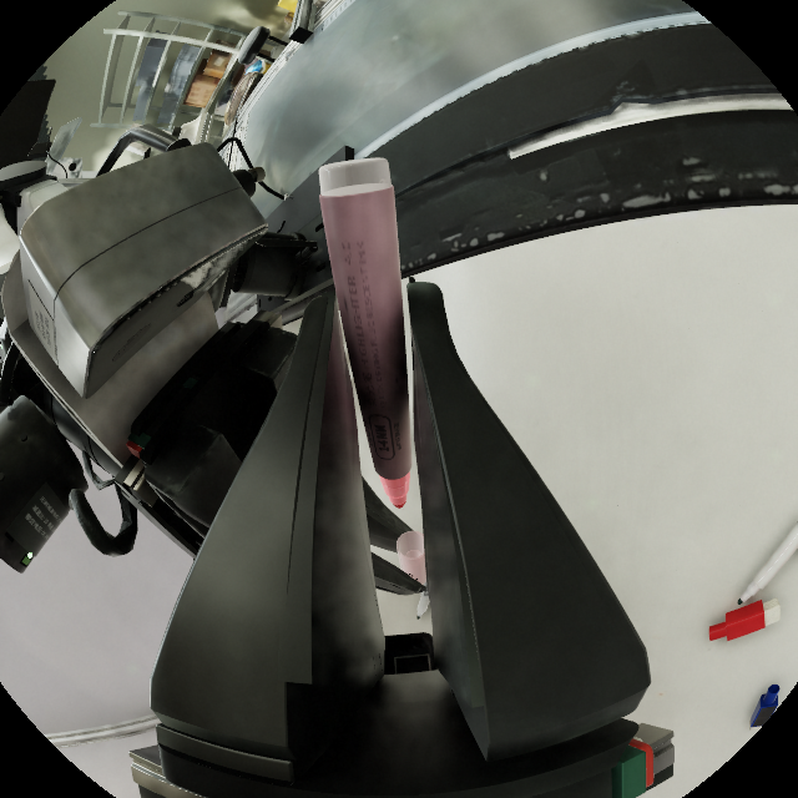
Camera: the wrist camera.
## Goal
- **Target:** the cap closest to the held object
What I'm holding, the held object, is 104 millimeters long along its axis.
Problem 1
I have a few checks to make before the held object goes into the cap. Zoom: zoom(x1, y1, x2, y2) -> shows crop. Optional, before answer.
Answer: zoom(340, 440, 470, 570)
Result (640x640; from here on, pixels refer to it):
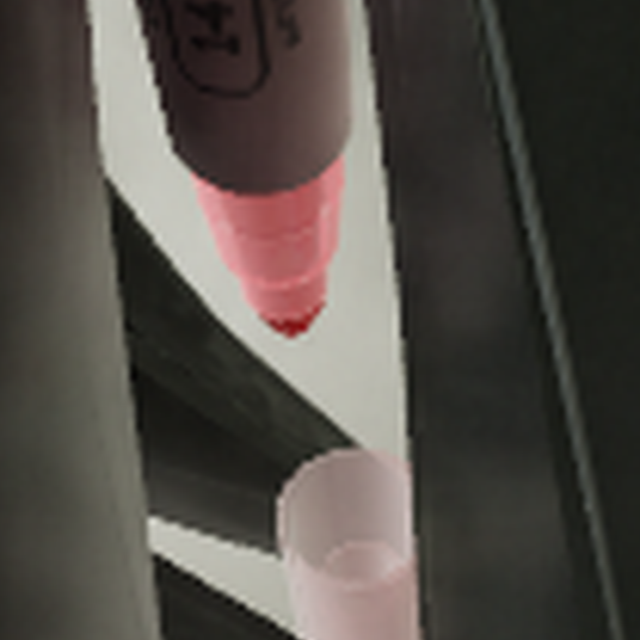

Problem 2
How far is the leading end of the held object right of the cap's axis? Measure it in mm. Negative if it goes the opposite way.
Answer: -2.9

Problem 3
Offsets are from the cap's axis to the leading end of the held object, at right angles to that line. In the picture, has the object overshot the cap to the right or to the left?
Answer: It has overshot to the left.

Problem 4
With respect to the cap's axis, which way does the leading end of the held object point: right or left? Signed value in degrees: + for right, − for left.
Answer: 0

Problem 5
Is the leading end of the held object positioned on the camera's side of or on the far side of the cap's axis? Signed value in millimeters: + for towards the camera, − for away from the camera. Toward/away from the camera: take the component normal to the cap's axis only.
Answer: -8.2
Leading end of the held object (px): [289, 327]
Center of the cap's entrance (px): [356, 518]
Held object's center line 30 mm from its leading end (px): [253, 86]
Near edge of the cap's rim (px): [365, 580]
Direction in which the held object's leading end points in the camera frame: [0.07, 0.72, 0.69]
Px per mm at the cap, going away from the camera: 11.5
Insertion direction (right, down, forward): [0.07, 0.72, 0.69]
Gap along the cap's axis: 18.5 mm
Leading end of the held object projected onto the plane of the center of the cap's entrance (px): [306, 431]
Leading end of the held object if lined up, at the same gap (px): [345, 423]
